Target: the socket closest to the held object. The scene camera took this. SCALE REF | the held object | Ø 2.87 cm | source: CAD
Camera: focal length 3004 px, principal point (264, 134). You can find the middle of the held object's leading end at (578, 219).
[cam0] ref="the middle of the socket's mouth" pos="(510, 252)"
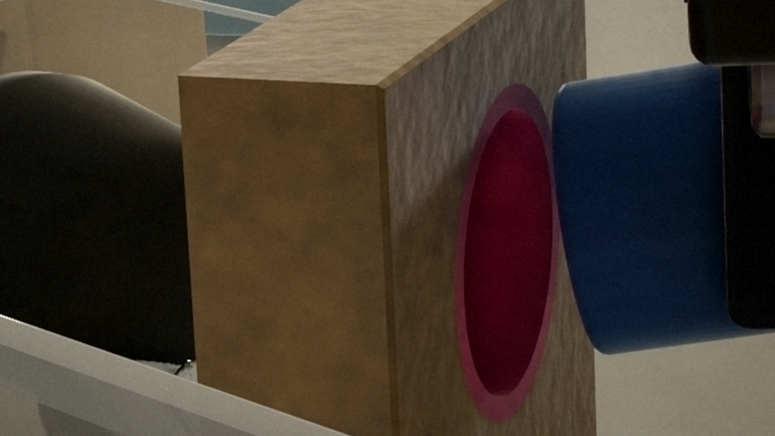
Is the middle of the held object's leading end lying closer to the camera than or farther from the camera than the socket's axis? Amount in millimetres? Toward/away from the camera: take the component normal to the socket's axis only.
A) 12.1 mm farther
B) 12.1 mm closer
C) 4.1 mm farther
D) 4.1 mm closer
C
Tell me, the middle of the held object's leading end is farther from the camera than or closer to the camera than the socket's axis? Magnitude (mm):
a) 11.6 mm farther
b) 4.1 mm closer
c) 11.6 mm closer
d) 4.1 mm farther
d
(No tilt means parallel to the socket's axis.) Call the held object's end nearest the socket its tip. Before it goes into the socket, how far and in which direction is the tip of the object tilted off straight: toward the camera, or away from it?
7° toward the camera
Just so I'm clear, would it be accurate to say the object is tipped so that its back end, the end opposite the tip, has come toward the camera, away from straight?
No
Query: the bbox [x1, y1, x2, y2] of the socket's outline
[464, 108, 552, 395]
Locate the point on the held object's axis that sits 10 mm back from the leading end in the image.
(673, 206)
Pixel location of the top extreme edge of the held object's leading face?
(558, 84)
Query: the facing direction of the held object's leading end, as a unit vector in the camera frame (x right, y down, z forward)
[-0.96, 0.15, 0.25]
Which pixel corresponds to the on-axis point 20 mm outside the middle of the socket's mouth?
(698, 265)
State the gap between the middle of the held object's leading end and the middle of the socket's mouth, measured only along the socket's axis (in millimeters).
5.9 mm
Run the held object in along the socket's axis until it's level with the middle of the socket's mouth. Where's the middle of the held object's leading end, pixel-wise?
(524, 216)
